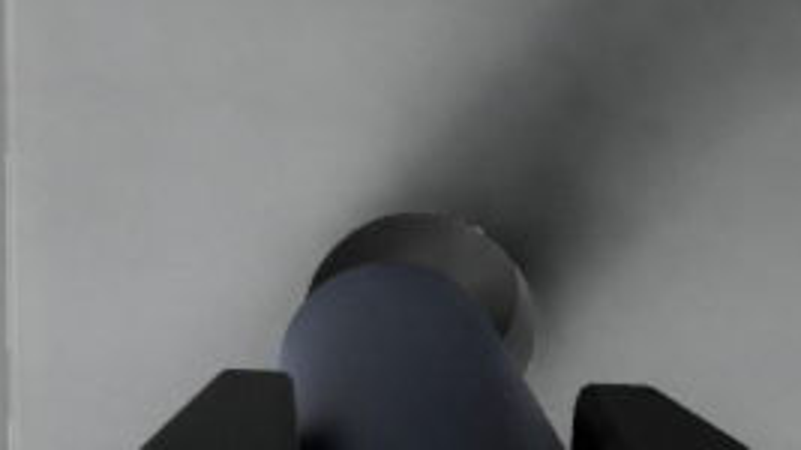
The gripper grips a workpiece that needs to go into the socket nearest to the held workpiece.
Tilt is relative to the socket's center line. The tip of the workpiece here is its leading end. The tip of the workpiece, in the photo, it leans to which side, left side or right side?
left
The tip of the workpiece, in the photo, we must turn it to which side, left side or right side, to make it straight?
right
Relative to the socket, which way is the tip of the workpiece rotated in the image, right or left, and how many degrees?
Left, 4 degrees
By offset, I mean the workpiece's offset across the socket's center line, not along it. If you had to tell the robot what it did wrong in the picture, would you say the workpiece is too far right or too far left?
I'd say it's too far left.
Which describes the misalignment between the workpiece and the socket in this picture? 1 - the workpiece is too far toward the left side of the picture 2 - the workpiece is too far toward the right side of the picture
1
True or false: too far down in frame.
True
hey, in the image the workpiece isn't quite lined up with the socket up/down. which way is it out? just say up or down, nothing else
down
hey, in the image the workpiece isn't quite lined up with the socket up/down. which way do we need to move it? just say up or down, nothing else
up
